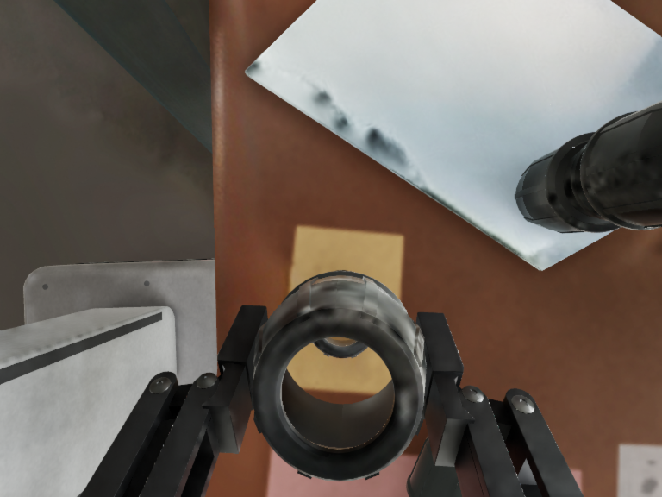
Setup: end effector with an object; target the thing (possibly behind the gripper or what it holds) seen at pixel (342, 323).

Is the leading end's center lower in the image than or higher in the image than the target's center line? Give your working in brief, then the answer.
Leading end at [341, 342], target at [342, 323]
Gap along the axis ≈ 56.4 mm
Pushed straight on, it lands at [341, 311]
Its miss has a component of 11.8 px up in the image
Scale that way ≈ 2.06 px/mm
Offset = 11.8 / 2.06 = 5.7 mm
=> Higher

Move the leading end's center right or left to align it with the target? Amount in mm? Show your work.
Leading end at [341, 342], target at [342, 323]
Gap along the axis ≈ 56.4 mm
Pushed straight on, it lands at [341, 311]
Its miss has a component of 0.4 px left
Scale that way ≈ 2.06 px/mm
Offset = 0.4 / 2.06 = 0.2 mm
=> Right, 0.2 mm

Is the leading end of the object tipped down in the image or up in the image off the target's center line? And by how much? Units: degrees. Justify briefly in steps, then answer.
Leading end at [341, 342]
30 mm back along its center line: [339, 371]
If it were straight, that would be at [341, 374]
The difference has a component of 3.4 px up in the image
At about 4.13 px/mm, that's 3.4 / 4.13 = 0.8 mm
Its tail end leans asin(0.8 / 30) = 2° that way, so its leading end points down in the image
=> Down, 2°

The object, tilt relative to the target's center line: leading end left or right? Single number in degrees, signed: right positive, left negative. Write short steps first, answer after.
Leading end at [341, 342]
30 mm back along its center line: [339, 371]
If it were straight, that would be at [341, 374]
The difference has a component of 2.3 px left
At about 4.12 px/mm, that's 2.3 / 4.12 = 0.6 mm
Its tail end leans asin(0.6 / 30) = 1° that way, so its leading end points right
=> 1

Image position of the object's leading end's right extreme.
[413, 343]

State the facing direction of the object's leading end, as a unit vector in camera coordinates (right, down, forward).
[0.05, 0.03, 1.00]
